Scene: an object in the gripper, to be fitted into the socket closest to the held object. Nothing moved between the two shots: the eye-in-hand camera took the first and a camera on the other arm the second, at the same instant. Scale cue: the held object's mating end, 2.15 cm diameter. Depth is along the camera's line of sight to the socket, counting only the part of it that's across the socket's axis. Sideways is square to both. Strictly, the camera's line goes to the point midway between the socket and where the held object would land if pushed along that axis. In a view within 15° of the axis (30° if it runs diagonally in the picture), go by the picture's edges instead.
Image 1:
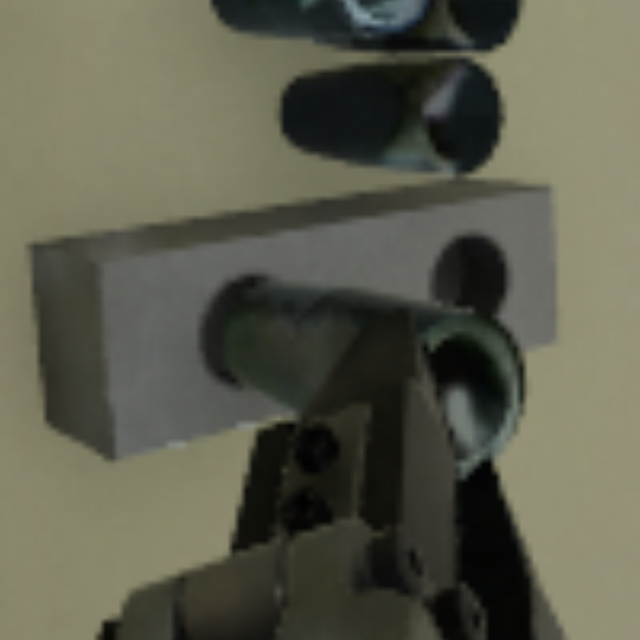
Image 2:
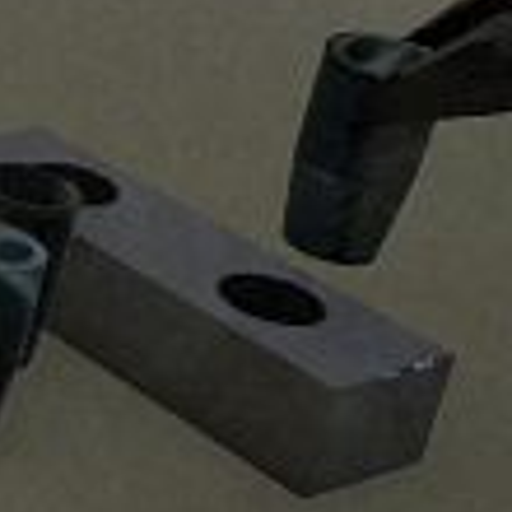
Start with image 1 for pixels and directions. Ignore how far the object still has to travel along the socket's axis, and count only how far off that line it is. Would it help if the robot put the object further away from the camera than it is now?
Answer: Yes
